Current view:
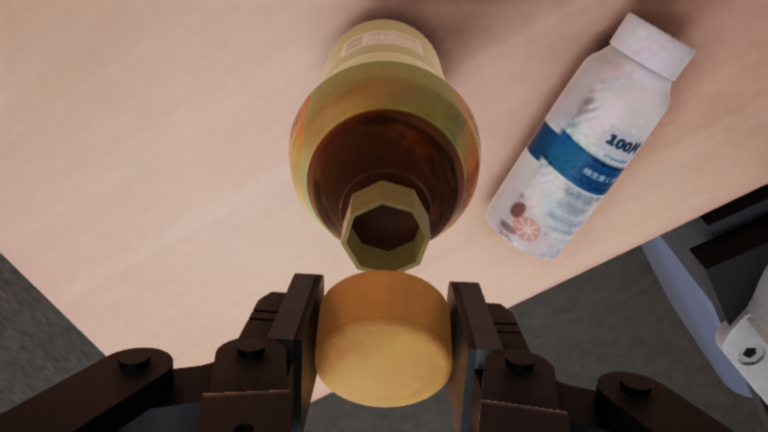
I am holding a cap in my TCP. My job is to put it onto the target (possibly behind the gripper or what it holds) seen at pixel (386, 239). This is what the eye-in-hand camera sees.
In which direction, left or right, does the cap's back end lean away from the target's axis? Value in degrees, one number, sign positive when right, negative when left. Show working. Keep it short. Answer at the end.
Leading end at (384, 313)
10 mm back along its center line: (383, 347)
If it were straight, that would be at (384, 340)
The difference has a component of 0.9 px left
At about 4.46 px/mm, that's 0.9 / 4.46 = 0.2 mm
Its back end leans asin(0.2 / 10) = 1° that way, so its leading end points right
Answer: -1
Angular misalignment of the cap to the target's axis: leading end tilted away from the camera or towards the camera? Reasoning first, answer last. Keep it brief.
Leading end at (384, 313)
10 mm back along its center line: (383, 347)
If it were straight, that would be at (384, 340)
The difference has a component of 7.8 px away from the camera
At about 3.56 px/mm, that's 7.8 / 3.56 = 2.2 mm
Its back end leans asin(2.2 / 10) = 13° that way, so its leading end points towards the camera
Answer: towards
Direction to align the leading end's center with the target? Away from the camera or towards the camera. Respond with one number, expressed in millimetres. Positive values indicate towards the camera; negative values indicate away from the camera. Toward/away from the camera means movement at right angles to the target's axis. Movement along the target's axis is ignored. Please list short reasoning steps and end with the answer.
Leading end at (384, 313), target at (386, 239)
Gap along the axis ≈ 35.3 mm
Pushed straight on, it lands at (384, 240)
Its miss has a component of 0.3 px away from the camera
Scale that way ≈ 3.06 px/mm
Offset = 0.3 / 3.06 = 0.1 mm
Answer: +0.1
